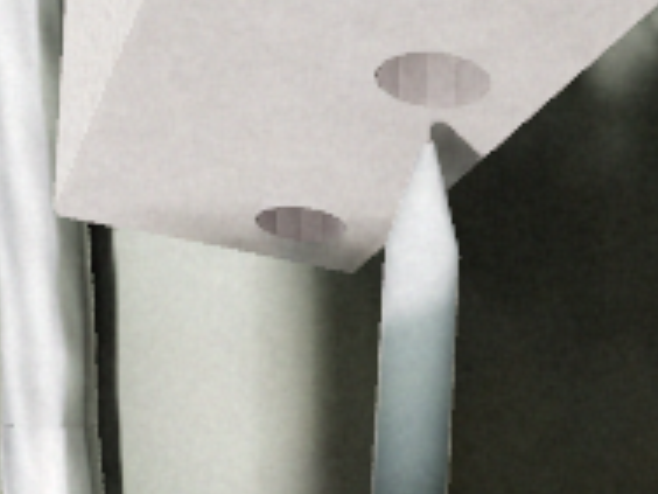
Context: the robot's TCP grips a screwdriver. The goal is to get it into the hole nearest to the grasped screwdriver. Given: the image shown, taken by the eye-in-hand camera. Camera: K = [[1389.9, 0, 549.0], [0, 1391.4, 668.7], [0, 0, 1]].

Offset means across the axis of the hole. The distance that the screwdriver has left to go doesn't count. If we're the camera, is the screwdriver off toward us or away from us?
away from us

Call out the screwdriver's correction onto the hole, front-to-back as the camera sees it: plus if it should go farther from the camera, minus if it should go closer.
-3.5 mm
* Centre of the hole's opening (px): (433,80)
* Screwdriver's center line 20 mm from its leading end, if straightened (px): (416,423)
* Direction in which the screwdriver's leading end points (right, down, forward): [0.03, -0.98, 0.18]
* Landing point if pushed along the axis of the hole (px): (429,104)
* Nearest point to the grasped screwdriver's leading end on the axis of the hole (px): (431,124)
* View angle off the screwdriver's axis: 59 degrees
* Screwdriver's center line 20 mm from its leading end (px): (415,413)

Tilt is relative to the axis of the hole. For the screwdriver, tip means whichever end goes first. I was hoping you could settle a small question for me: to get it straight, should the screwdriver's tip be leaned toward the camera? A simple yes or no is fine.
Yes

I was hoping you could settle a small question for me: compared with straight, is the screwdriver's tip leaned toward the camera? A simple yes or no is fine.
No
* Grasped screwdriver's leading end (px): (427,146)
